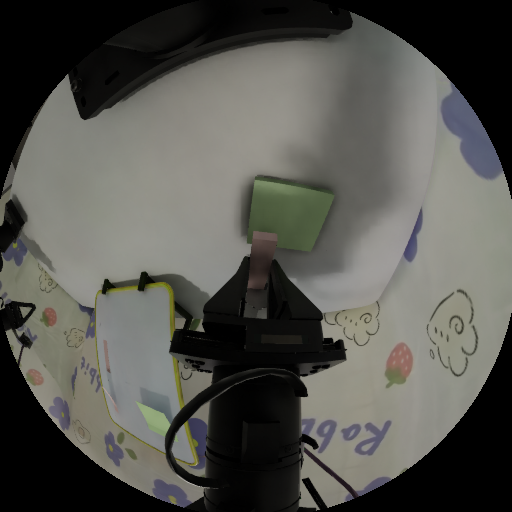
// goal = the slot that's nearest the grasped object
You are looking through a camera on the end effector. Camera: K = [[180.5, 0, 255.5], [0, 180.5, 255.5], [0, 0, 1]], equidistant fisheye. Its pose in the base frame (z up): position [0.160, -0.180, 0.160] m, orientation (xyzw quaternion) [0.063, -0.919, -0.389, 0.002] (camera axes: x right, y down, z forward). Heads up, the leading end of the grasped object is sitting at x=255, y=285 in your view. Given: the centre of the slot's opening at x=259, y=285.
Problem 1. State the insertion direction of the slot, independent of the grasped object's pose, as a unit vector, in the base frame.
[0.00, 1.00, 0.00]
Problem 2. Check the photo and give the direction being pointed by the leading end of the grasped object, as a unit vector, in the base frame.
[0.00, 1.00, -0.06]
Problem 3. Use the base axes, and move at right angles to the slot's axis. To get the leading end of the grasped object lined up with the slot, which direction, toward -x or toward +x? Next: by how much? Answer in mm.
-x, 5 mm
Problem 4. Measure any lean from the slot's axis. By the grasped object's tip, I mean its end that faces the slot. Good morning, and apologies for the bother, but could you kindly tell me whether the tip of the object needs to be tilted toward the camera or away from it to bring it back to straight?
Toward
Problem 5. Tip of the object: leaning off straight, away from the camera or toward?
Away
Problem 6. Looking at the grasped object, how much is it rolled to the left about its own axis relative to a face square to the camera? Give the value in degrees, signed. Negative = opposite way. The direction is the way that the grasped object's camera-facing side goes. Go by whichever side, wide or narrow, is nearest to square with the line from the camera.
-7
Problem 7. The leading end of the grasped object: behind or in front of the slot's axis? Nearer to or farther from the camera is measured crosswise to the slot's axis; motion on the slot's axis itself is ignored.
in front
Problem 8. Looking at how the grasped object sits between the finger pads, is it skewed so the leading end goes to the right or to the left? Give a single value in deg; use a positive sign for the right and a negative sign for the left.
0
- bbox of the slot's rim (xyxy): [250, 281, 268, 290]
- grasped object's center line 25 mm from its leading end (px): x=257, y=272
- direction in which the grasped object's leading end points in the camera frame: [-0.11, 0.64, 0.76]
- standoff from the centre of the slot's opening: 2 mm
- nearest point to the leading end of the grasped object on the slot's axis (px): x=259, y=284
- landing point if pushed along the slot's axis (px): x=255, y=286
